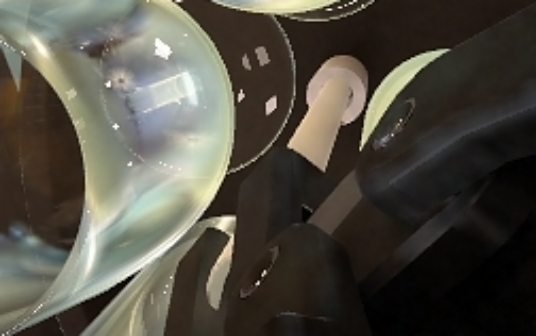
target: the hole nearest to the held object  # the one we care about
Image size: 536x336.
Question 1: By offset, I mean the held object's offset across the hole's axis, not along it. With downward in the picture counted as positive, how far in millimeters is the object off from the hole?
-1.6 mm

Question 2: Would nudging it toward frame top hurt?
Yes

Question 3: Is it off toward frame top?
Yes
